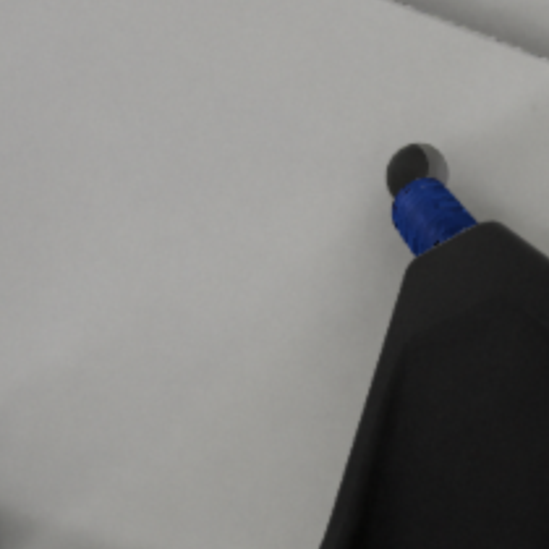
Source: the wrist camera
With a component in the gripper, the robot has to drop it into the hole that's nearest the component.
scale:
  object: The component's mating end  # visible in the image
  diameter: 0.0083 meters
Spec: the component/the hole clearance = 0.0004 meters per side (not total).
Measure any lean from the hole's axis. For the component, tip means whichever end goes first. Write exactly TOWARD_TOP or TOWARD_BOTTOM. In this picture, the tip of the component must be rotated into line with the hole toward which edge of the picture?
TOWARD_BOTTOM

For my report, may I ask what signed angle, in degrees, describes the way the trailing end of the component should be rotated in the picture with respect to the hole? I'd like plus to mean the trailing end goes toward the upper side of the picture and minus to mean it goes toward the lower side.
+17°

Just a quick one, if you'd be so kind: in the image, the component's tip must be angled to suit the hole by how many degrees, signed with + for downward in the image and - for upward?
+17°

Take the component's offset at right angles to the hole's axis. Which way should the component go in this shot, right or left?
It should go right.

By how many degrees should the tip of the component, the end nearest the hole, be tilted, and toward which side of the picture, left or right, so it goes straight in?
7° to the right

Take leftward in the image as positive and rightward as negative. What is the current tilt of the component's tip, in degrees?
7°

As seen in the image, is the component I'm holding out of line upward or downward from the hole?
downward

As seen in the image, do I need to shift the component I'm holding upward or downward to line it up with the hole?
upward

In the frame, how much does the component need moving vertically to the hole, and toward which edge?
3.0 mm, toward the top edge
